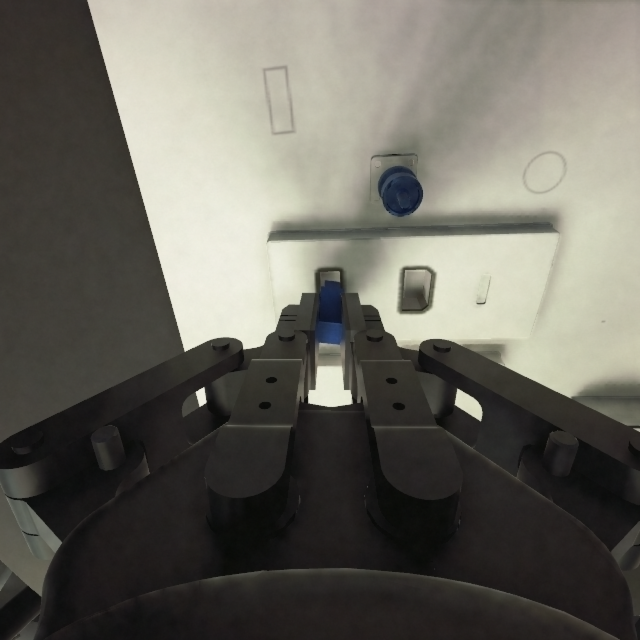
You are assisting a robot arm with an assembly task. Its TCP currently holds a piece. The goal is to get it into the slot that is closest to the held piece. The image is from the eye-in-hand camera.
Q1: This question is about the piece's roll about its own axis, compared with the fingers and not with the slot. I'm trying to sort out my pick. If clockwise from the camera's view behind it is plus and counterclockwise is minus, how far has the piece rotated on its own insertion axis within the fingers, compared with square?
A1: 5.0°

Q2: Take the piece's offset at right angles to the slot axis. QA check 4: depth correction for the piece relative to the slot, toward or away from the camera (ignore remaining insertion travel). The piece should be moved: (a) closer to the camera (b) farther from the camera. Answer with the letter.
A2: a

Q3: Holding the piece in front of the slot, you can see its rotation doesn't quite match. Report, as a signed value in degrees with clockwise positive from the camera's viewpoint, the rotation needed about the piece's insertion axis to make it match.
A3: -6.3 degrees
